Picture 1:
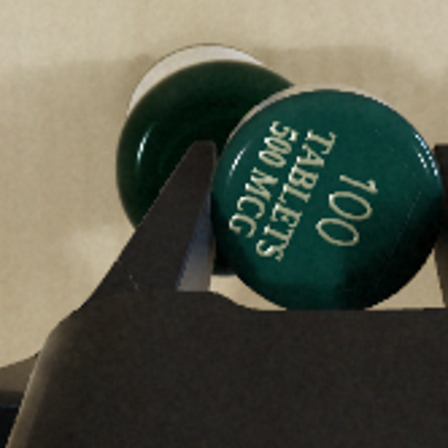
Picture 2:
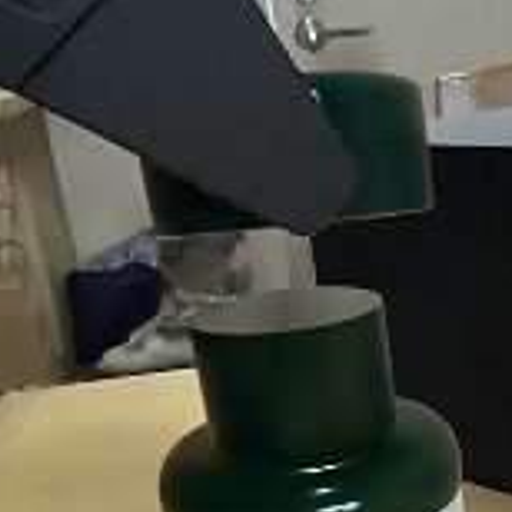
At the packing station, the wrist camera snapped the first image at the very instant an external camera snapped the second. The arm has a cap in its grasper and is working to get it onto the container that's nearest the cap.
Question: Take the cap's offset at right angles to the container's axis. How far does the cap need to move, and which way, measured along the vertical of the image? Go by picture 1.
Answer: 4.0 mm toward the bottom

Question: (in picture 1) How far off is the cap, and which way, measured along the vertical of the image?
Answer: 4.0 mm toward the top

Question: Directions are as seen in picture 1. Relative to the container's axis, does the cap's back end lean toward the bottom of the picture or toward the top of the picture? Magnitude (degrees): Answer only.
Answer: 0°

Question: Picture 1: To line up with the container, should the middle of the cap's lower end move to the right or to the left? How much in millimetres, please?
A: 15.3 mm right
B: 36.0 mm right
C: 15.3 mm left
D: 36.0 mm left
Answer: C

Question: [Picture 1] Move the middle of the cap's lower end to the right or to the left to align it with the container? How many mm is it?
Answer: 15.3 mm left
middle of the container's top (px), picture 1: (235, 193)
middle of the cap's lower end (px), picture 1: (323, 187)
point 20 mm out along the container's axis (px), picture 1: (244, 216)
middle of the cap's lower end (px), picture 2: (297, 224)
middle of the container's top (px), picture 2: (286, 308)
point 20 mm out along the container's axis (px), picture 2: (264, 178)
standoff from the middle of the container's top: 15.0 mm
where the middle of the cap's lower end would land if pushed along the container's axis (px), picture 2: (313, 327)
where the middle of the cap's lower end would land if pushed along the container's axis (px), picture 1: (311, 172)
